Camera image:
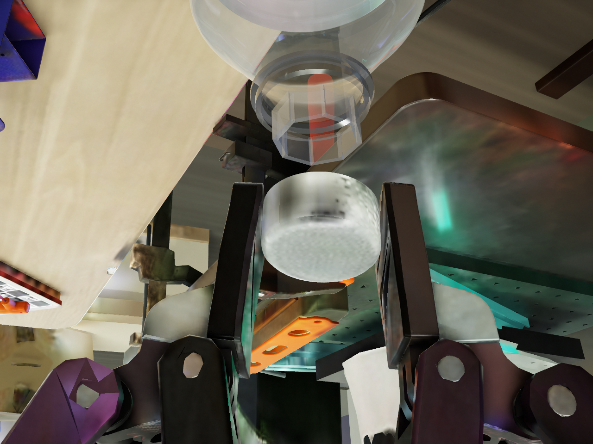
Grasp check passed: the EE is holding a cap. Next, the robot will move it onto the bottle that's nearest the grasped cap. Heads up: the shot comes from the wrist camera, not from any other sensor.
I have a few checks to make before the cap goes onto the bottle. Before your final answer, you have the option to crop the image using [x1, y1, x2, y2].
[170, 40, 430, 300]
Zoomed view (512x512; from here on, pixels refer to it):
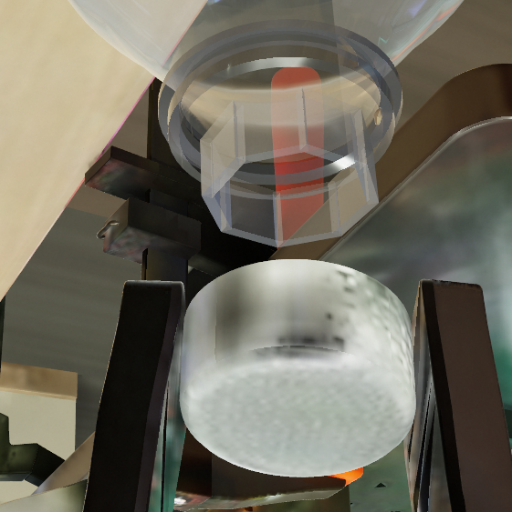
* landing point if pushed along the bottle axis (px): (288,199)
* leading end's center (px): (297,334)
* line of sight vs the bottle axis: 55°
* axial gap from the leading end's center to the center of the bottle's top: 18.4 mm

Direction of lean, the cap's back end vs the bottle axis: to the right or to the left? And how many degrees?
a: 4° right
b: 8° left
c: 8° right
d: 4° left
d

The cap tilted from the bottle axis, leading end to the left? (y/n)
no
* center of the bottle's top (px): (290,199)

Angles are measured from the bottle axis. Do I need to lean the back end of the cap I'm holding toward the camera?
No.
